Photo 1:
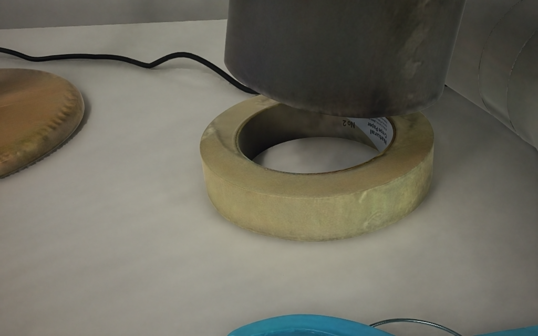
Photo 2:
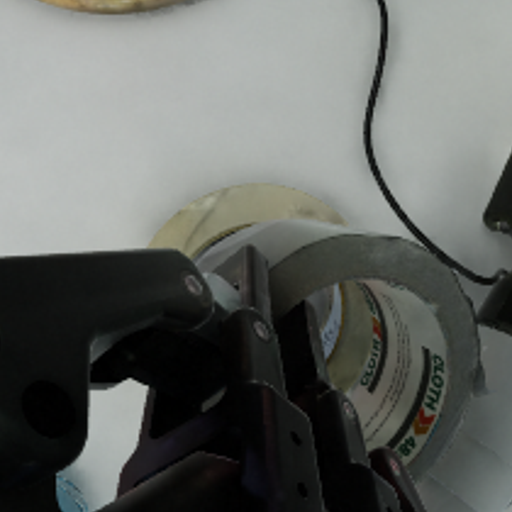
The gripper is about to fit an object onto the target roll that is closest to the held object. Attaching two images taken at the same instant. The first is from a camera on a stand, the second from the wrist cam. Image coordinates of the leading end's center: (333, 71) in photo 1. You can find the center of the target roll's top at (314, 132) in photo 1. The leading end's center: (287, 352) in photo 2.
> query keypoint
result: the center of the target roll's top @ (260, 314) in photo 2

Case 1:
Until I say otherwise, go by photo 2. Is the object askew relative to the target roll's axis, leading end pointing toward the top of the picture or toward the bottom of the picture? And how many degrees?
up, 8°

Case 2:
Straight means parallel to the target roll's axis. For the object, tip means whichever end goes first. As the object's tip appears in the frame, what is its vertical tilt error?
Tip tilted up

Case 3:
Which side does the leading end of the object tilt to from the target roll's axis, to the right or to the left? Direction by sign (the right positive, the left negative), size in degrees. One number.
-7

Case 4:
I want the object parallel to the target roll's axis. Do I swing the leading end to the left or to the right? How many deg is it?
right, 7°

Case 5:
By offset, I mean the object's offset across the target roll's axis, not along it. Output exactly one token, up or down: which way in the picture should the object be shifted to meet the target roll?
up

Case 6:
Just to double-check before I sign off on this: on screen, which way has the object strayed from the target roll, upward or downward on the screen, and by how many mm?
Downward, 11 mm

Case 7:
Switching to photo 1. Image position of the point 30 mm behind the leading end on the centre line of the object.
(344, 8)

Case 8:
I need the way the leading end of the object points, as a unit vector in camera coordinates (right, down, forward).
[-0.11, 0.87, 0.49]

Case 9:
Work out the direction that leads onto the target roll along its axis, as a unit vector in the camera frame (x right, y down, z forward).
[0.08, 0.86, 0.51]

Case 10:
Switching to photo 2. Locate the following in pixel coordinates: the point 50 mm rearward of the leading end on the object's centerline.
(352, 403)

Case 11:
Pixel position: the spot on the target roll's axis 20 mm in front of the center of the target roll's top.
(271, 320)

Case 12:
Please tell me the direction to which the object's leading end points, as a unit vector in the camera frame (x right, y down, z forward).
[-0.30, -0.14, 0.94]

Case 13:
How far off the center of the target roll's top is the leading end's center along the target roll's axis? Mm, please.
34 mm

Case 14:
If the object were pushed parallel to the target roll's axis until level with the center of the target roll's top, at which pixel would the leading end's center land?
(266, 337)

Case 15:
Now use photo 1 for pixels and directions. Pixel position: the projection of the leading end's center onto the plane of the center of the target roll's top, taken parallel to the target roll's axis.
(335, 134)

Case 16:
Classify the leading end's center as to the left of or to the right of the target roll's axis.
right

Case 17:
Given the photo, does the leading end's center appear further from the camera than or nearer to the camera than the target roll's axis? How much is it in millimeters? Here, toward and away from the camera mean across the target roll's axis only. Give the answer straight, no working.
nearer, 4 mm

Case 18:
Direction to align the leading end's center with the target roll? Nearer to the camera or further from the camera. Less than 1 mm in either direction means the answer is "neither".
further
